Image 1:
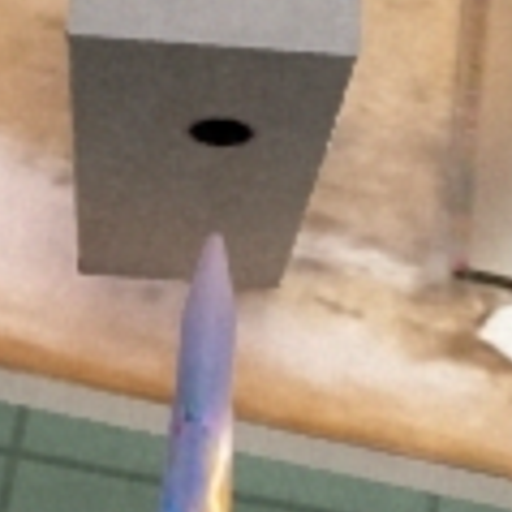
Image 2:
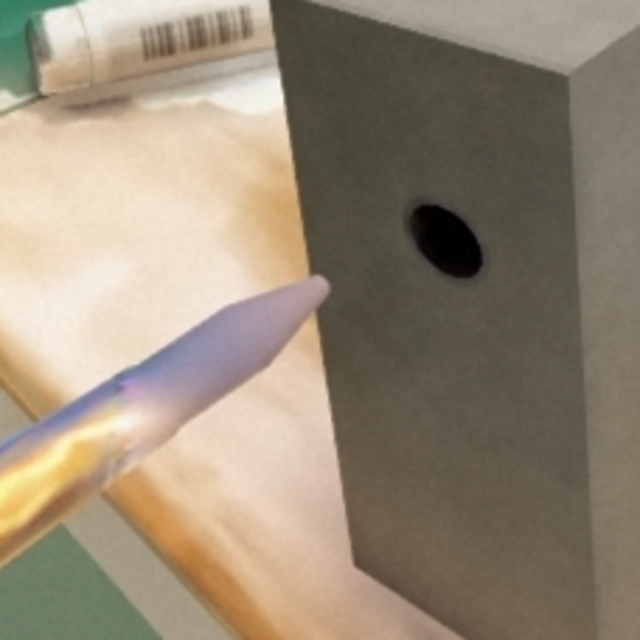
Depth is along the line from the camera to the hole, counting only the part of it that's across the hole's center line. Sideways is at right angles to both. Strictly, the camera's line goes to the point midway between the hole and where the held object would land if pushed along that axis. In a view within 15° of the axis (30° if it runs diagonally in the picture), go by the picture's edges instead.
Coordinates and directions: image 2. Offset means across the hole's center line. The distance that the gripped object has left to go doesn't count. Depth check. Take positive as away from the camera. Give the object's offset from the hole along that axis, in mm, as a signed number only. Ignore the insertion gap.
-3
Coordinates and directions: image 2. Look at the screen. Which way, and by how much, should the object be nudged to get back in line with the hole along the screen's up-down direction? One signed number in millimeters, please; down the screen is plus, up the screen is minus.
+3 mm
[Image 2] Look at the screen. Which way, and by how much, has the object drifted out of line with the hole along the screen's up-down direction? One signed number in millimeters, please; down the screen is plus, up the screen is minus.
-3 mm
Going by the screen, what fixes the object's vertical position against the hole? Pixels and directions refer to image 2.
Bring it lower
